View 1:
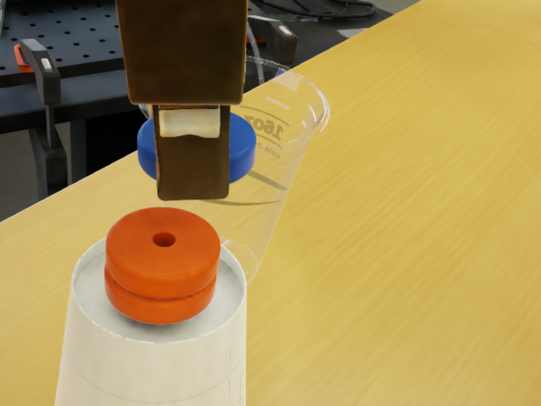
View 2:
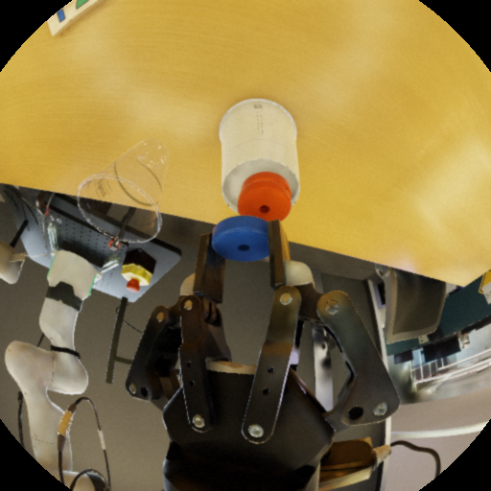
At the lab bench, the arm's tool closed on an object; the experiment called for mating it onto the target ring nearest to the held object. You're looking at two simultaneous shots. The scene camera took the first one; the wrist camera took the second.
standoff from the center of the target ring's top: 25.1 mm
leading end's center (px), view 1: (197, 159)
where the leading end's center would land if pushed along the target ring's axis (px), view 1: (191, 220)
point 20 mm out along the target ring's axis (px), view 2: (265, 232)
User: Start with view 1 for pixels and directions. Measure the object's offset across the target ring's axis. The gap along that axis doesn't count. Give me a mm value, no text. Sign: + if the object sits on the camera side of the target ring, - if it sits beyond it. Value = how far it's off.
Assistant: -10.7
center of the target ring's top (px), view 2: (264, 209)
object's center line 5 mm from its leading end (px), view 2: (244, 240)
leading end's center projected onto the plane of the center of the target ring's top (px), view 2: (245, 204)
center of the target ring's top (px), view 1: (164, 238)
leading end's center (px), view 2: (244, 233)
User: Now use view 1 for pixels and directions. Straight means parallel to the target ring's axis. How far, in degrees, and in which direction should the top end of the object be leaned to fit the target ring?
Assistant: 5° to the right
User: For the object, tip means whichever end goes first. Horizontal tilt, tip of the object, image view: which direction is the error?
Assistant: Right
